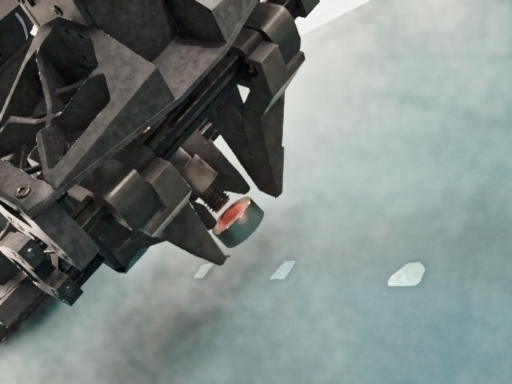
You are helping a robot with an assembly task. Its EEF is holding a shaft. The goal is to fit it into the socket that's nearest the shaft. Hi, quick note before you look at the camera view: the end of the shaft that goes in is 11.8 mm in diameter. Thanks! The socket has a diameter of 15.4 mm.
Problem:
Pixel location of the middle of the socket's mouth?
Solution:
(230, 214)
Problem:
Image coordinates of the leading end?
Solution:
(224, 205)
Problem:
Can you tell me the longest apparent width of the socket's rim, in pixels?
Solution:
32 px
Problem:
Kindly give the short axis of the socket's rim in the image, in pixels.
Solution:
9 px
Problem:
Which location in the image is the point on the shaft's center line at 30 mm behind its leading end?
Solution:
(177, 164)
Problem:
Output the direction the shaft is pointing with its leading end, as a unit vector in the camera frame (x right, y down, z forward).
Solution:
[0.75, 0.66, 0.07]
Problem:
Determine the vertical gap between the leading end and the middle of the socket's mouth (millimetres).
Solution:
4.3 mm
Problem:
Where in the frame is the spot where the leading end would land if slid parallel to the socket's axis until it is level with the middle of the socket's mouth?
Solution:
(230, 211)
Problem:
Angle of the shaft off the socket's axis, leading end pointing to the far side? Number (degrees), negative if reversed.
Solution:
-13
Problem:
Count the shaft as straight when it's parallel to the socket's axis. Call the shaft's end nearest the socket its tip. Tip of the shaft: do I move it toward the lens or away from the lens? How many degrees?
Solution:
Away from the lens, 13°
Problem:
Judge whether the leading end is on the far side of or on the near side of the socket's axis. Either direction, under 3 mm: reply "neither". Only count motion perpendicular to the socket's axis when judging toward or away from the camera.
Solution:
far side
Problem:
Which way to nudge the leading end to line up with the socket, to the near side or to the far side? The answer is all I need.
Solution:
near side
